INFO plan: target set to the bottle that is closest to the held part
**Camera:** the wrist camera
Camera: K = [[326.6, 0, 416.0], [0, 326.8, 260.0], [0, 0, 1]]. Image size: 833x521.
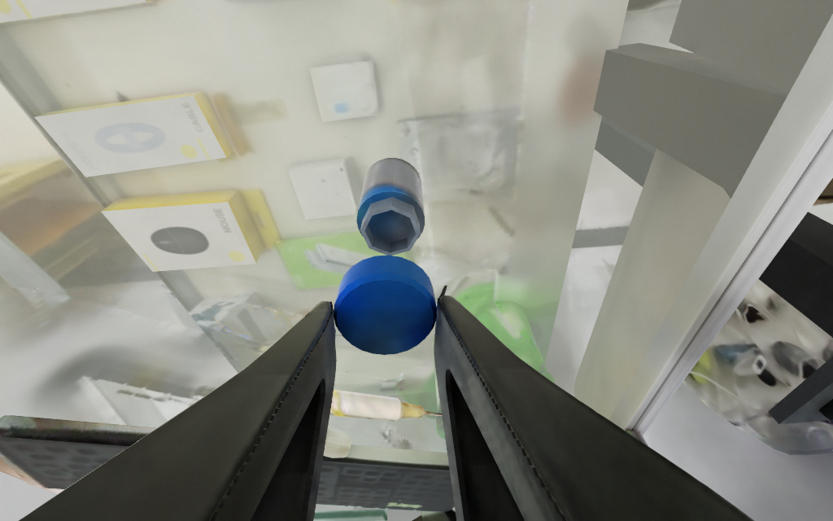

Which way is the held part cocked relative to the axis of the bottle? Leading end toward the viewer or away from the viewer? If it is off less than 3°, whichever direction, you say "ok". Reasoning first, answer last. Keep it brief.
Leading end at [386, 296]
10 mm back along its center line: [385, 320]
If it were straight, that would be at [384, 324]
The difference has a component of 4.0 px toward the viewer
At about 2.65 px/mm, that's 4.0 / 2.65 = 1.5 mm
Its tail end leans asin(1.5 / 10) = 9° that way, so its leading end points away from the viewer
=> Away
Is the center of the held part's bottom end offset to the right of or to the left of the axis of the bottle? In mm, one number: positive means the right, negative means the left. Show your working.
Leading end at [386, 296], bottle at [390, 232]
Gap along the axis ≈ 31.5 mm
Pushed straight on, it lands at [389, 232]
Its miss has a component of 0.4 px to the left
Scale that way ≈ 2.87 px/mm
Offset = 0.4 / 2.87 = 0.1 mm
=> -0.1
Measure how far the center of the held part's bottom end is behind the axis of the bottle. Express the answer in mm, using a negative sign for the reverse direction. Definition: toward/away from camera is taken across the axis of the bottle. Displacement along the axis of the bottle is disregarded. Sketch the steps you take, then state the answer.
Leading end at [386, 296], bottle at [390, 232]
Gap along the axis ≈ 31.5 mm
Pushed straight on, it lands at [389, 232]
Its miss has a component of 0.5 px toward the viewer
Scale that way ≈ 2.38 px/mm
Offset = 0.5 / 2.38 = 0.2 mm
=> -0.2
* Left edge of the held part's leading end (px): [338, 294]
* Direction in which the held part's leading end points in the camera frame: [-0.06, -0.51, 0.86]
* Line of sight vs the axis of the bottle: 34°
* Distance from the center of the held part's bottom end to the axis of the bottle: 0.3 mm
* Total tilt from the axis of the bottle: 9°
